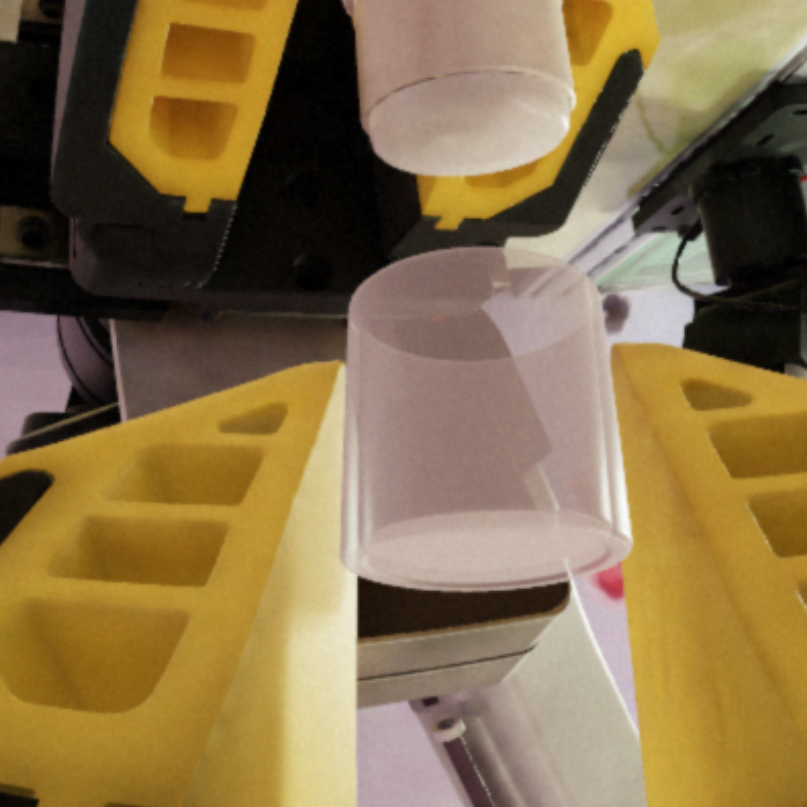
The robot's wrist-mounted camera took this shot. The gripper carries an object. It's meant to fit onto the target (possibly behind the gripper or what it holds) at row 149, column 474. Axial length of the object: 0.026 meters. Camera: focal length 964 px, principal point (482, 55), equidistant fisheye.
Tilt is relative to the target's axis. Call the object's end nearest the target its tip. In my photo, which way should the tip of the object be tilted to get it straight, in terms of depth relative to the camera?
Toward the camera

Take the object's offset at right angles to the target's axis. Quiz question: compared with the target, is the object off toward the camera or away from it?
Away from it

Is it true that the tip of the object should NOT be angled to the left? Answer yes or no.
no

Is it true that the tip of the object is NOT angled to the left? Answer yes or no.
yes

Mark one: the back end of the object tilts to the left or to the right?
left

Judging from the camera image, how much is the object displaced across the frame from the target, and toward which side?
2.0 mm toward the left

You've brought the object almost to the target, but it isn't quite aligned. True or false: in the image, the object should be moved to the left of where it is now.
False

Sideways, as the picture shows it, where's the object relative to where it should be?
Too far left
